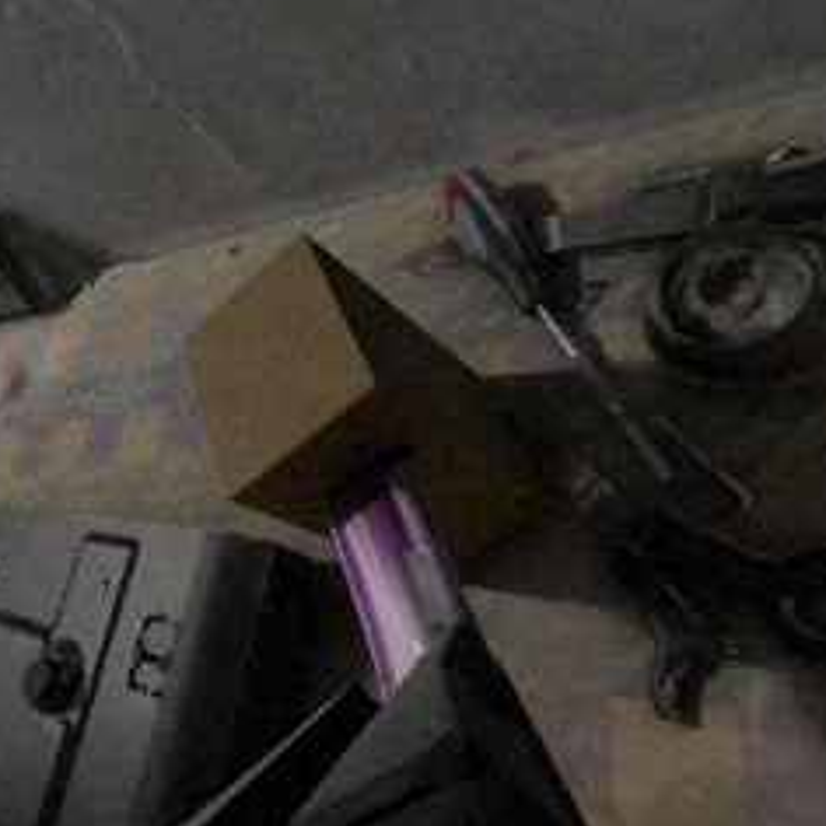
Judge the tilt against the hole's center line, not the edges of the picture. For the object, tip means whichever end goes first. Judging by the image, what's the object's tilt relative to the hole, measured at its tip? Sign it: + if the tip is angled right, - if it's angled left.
2.4°
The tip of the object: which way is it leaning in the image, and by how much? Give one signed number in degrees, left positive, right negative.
-2.4°
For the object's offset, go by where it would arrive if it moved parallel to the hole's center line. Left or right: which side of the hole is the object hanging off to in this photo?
left
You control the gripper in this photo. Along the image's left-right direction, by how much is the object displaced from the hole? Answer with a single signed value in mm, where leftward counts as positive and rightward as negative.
+2.4 mm
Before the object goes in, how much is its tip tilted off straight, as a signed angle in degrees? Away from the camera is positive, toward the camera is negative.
+3.5°
